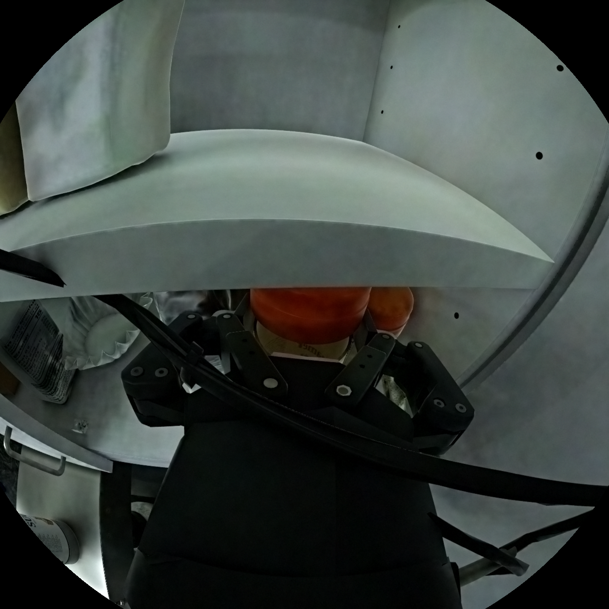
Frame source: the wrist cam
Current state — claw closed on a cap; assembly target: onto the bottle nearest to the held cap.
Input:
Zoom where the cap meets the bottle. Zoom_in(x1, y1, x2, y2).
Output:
zoom_in(250, 240, 440, 430)
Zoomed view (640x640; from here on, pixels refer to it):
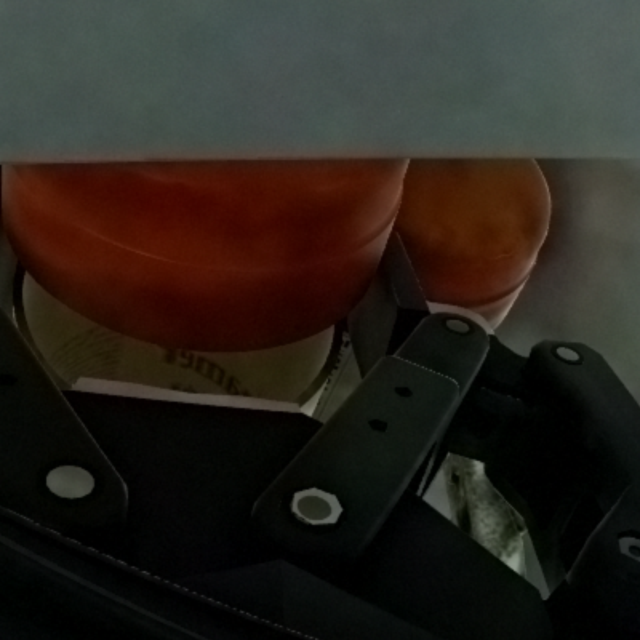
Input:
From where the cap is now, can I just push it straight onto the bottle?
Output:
No. Tilt the cap's top 7° nearer to the camera, pivoting on its lower end. Shift the cap 6.9 mm nearer to the camera. Then guide it straight on.
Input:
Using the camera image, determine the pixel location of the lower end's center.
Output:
(192, 212)
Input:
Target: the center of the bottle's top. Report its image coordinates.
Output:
(179, 292)
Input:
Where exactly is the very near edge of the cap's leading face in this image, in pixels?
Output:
(166, 349)
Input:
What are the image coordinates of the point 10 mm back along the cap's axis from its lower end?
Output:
(200, 170)
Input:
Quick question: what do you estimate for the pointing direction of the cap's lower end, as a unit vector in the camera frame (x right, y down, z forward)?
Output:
[-0.14, 0.79, 0.60]
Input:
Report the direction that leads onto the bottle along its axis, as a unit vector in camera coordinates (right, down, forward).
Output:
[-0.13, 0.71, 0.69]
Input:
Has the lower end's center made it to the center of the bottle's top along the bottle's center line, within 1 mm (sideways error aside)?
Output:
no
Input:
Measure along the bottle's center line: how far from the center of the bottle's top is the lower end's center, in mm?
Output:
16.3 mm
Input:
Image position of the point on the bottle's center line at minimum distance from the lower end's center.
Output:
(190, 236)
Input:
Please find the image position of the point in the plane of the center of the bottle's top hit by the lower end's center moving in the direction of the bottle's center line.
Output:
(182, 268)
